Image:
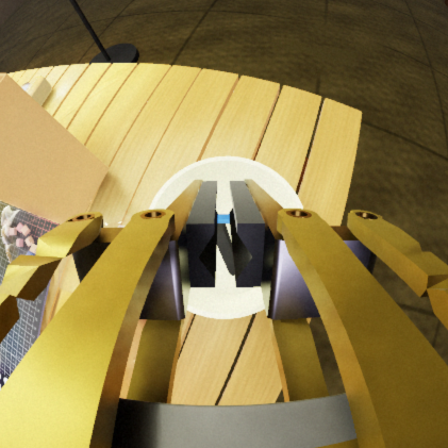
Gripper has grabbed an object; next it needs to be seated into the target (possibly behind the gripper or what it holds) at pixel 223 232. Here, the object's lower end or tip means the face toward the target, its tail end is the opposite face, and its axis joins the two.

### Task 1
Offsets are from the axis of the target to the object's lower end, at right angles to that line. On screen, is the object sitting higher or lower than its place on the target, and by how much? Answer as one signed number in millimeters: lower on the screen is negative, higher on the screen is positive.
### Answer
+5.4 mm

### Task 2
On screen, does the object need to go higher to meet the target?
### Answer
No
